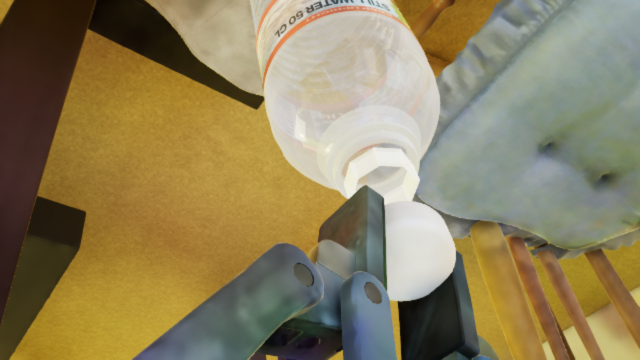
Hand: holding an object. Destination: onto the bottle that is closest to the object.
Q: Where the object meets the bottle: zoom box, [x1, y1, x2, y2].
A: [300, 130, 480, 310]
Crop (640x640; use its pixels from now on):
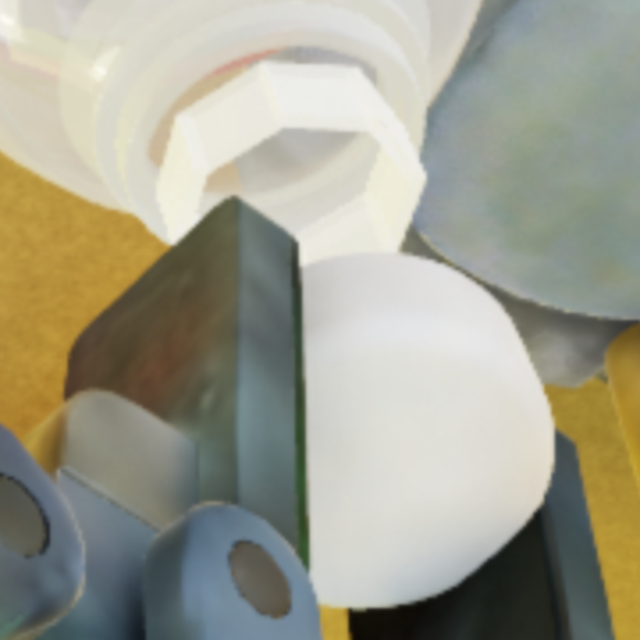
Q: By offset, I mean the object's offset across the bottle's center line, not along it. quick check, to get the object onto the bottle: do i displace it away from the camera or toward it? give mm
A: toward the camera, 4.0 mm
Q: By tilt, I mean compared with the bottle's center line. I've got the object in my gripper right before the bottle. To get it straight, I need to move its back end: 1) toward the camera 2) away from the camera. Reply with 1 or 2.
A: 2
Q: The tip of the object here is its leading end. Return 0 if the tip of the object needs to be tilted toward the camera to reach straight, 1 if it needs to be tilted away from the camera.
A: 0
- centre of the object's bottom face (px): [356, 400]
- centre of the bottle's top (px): [298, 211]
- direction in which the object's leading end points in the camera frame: [-0.07, -0.45, 0.89]
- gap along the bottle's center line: 18.8 mm
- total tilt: 15°
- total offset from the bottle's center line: 4.1 mm
